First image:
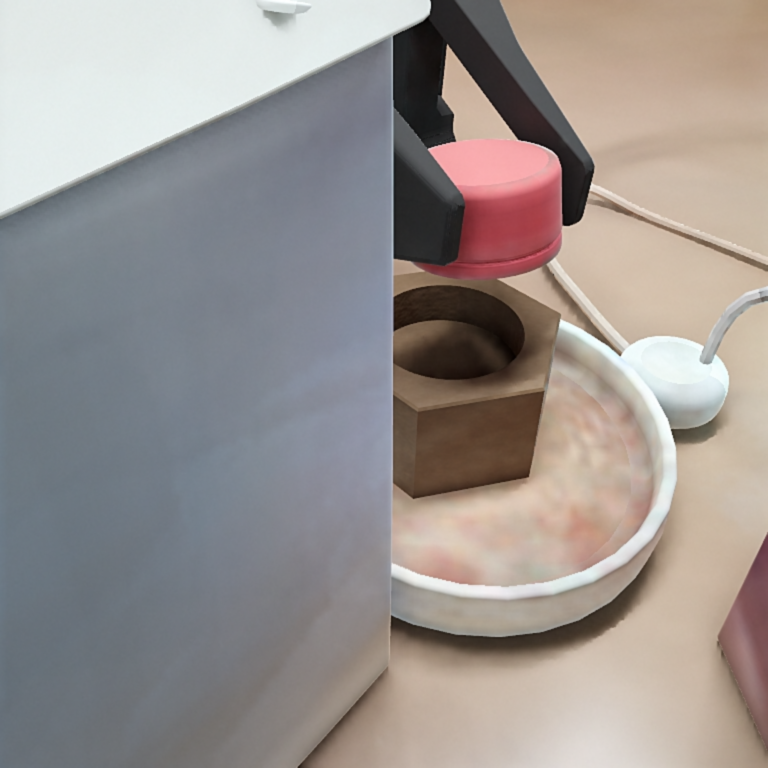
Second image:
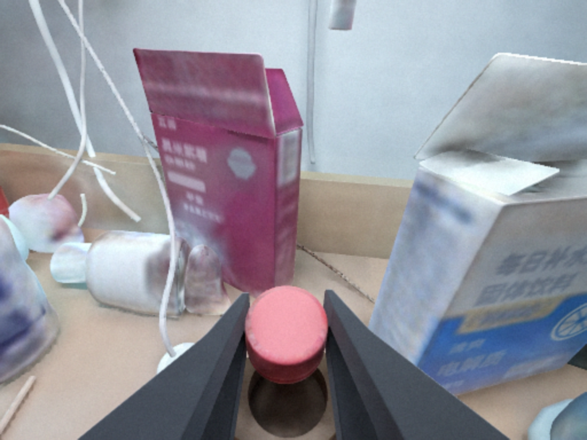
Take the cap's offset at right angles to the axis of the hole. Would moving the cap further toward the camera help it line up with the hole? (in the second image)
Yes
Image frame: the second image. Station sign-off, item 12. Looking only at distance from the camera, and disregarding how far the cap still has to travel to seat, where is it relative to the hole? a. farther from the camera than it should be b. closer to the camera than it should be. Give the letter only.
a
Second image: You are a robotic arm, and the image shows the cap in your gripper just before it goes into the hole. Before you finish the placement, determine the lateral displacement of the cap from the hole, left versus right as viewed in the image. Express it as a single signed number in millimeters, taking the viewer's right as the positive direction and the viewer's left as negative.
-2 mm
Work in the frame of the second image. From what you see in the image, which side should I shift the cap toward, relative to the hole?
The right
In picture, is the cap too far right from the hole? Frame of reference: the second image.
No
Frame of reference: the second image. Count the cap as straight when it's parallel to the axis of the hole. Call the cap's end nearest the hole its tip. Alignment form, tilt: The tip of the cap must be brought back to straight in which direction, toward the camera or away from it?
The tip must be brought back 10° toward the camera.
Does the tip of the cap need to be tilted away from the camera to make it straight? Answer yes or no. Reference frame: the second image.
no
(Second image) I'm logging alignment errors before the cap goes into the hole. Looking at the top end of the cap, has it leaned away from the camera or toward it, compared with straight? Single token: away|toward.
toward
